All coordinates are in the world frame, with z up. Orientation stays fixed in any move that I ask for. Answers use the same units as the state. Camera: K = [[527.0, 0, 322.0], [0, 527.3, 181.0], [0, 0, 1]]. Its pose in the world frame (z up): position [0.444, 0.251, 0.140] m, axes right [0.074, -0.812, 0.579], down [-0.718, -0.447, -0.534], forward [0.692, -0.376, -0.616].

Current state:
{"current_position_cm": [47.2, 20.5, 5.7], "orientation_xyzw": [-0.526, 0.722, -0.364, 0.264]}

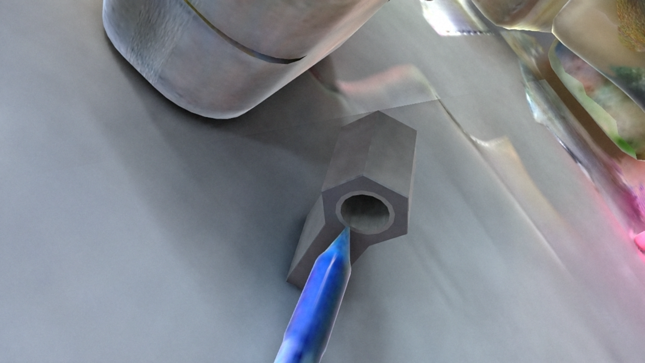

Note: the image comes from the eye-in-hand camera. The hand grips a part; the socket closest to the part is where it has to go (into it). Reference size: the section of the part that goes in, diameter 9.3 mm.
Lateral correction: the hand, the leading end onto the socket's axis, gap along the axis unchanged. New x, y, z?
[47.2, 20.5, 6.4]
